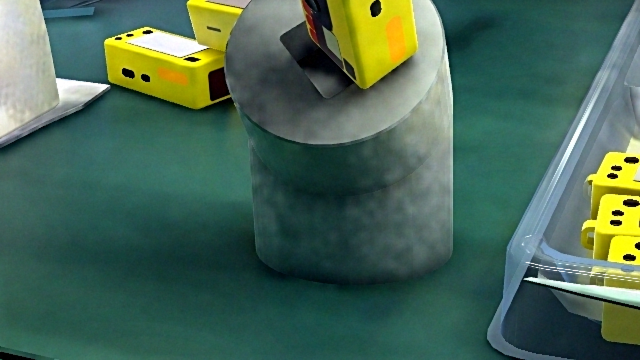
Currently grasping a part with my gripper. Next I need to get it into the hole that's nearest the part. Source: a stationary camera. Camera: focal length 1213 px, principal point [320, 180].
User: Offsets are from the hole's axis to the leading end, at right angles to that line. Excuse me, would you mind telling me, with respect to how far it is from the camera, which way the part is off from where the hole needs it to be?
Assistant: Too near the camera
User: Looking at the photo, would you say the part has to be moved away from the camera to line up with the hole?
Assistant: Yes
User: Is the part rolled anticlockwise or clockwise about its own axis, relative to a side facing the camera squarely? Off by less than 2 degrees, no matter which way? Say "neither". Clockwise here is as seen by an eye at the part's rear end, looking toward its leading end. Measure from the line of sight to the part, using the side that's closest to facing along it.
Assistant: anticlockwise
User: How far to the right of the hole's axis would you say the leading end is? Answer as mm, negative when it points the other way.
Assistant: +8.7
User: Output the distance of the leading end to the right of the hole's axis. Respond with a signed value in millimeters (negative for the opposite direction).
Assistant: +8.7
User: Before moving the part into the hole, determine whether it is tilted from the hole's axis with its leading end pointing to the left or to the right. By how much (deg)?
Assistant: left, 1 degree
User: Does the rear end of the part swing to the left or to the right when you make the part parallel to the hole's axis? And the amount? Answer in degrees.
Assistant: left, 1 degree
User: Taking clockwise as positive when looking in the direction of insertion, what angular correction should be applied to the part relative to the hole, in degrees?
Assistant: 6°
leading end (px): [364, 45]
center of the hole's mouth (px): [332, 48]
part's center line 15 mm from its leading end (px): [357, 13]
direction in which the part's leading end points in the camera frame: [0.15, 0.48, 0.87]
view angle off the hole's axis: 35 degrees
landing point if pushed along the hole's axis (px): [364, 48]
